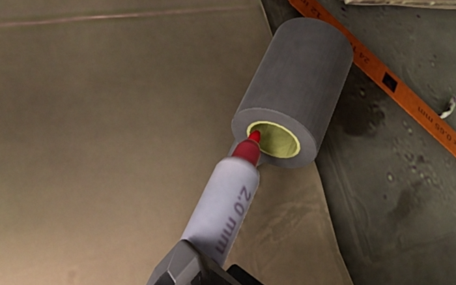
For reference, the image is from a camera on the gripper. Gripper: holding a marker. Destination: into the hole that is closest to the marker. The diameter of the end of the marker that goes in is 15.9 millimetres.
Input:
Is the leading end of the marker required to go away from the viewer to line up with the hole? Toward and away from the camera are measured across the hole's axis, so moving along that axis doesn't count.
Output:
Yes
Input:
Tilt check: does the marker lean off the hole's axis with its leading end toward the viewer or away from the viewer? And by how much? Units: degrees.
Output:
1° toward
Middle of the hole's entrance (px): (273, 140)
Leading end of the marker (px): (257, 131)
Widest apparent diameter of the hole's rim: 50 px
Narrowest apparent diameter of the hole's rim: 28 px
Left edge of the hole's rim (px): (250, 129)
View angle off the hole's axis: 56°
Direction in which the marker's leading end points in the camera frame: [0.39, -0.73, 0.56]
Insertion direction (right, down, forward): [0.39, -0.72, 0.58]
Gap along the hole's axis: 2 mm
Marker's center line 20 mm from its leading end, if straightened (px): (237, 175)
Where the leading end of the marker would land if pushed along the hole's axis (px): (259, 127)
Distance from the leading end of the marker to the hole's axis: 7 mm
